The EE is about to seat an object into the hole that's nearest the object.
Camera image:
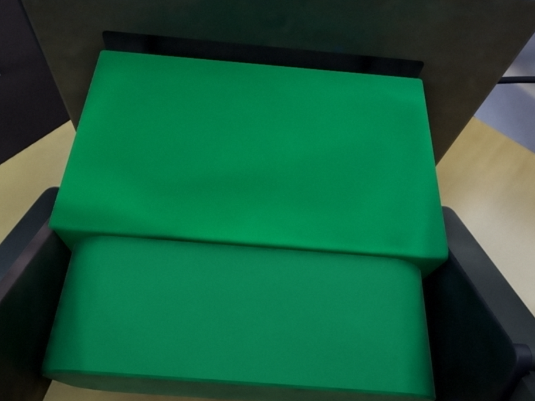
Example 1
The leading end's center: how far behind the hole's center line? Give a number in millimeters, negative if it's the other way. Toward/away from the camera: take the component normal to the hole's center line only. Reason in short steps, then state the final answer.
Leading end at (257, 117), hole at (258, 106)
Gap along the axis ≈ 4.2 mm
Pushed straight in, it lands at (258, 103)
Its miss has a component of 2.6 px toward the viewer
Scale that way ≈ 3.18 px/mm
Offset = 2.6 / 3.18 = 0.8 mm
Answer: -0.8

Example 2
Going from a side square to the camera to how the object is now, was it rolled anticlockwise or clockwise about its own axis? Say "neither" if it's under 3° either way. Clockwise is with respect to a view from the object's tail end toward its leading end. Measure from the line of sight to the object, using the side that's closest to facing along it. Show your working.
Across its leading end, its midline runs from (117, 105) to (395, 129)
Square to the camera, that would run from (117, 107) to (396, 127)
So it's rolled about 1° clockwise
Answer: neither

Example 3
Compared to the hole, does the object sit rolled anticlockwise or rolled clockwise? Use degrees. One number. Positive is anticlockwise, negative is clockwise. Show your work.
Across its leading end, its midline runs from (117, 105) to (395, 129)
Matched to the hole, that would run from (116, 103) to (395, 130)
So it's rolled about 1° anticlockwise
Answer: +1

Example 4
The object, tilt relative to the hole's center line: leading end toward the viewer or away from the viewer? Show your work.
If it were straight, the object would be seen about 47° from end-on
It's seen about 50° from end-on
Its tail end leans 50 - 47 = 3° away from the viewer, so its leading end points toward the viewer
Answer: toward

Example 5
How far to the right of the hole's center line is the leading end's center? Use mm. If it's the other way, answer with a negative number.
-0.1

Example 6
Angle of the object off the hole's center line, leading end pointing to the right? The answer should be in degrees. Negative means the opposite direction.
+1
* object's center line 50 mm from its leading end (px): (242, 343)
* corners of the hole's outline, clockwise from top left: (100, 29), (426, 61), (373, 161), (129, 140)
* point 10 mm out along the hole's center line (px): (257, 139)
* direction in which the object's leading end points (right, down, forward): [0.06, -0.89, 0.45]
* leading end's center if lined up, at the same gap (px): (258, 119)
